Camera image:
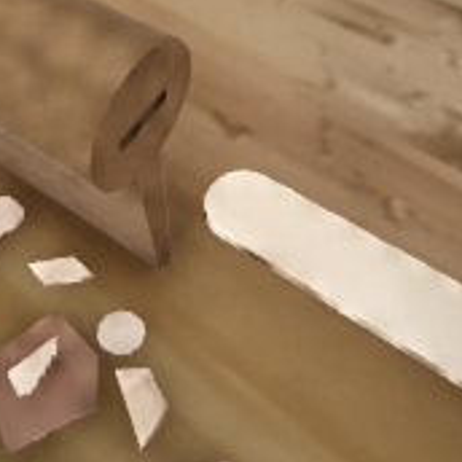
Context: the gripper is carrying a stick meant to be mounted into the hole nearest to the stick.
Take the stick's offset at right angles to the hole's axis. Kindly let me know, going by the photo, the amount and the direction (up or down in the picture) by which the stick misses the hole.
Down, 3 mm

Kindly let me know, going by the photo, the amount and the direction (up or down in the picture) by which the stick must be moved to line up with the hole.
Up, 3 mm

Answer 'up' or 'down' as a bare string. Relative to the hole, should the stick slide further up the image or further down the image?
up
